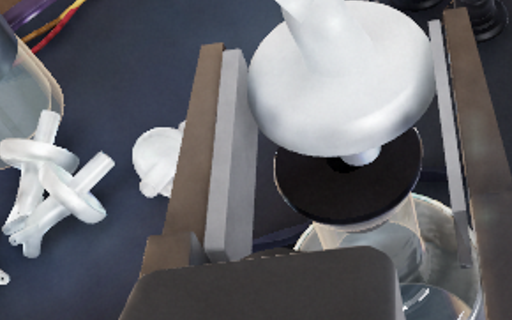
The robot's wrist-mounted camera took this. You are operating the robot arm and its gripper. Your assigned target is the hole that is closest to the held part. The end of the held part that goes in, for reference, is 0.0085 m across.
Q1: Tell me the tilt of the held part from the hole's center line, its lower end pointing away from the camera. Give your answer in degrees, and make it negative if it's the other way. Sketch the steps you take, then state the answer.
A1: If it were straight, the held part would be seen about 38° from end-on
It's seen about 42° from end-on
Its upper end leans 42 - 38 = 4° away from the camera, so its lower end points towards the camera
=> -4

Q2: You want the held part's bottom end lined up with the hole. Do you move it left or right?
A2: left

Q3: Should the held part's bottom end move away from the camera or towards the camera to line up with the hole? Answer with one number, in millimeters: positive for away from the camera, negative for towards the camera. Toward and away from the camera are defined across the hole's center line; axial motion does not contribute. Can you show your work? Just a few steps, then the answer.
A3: Lower end at [360, 150], hole at [346, 155]
Gap along the axis ≈ 13.1 mm
Pushed straight in, it lands at [370, 187]
Its miss has a component of 36.8 px towards the camera
Scale that way ≈ 3.74 px/mm
Offset = 36.8 / 3.74 = 9.8 mm
=> 9.8
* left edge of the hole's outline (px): [326, 161]
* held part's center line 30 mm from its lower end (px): [331, 39]
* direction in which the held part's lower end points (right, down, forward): [0.15, 0.65, 0.74]
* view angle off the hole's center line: 38 degrees
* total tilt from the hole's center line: 4 degrees
